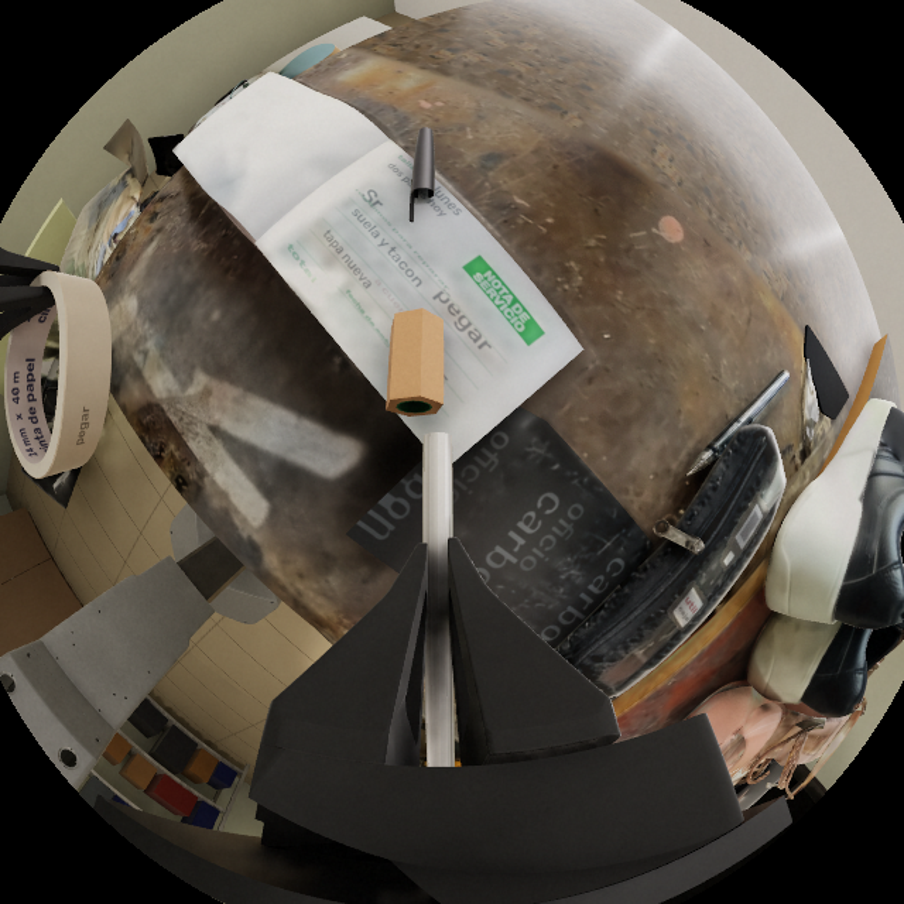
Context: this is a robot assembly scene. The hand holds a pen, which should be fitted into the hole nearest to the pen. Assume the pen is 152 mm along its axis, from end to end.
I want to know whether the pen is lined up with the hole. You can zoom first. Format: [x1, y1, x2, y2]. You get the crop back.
[370, 350, 530, 510]
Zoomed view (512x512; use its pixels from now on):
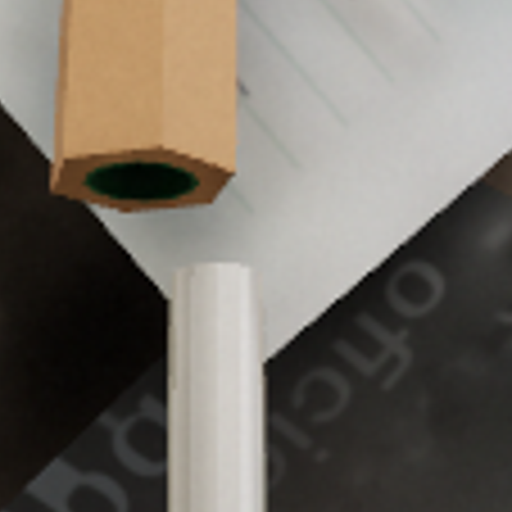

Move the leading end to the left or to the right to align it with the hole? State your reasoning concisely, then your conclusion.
Leading end at [217, 276], hole at [141, 182]
Gap along the axis ≈ 10.2 mm
Pushed straight in, it lands at [216, 188]
Its miss has a component of 75.3 px to the right
Scale that way ≈ 8.99 px/mm
Offset = 75.3 / 8.99 = 8.4 mm
Final answer: Left
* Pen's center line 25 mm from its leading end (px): [216, 505]
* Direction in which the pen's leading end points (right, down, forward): [-0.01, -0.97, 0.24]
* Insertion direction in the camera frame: [-0.01, -0.97, 0.23]
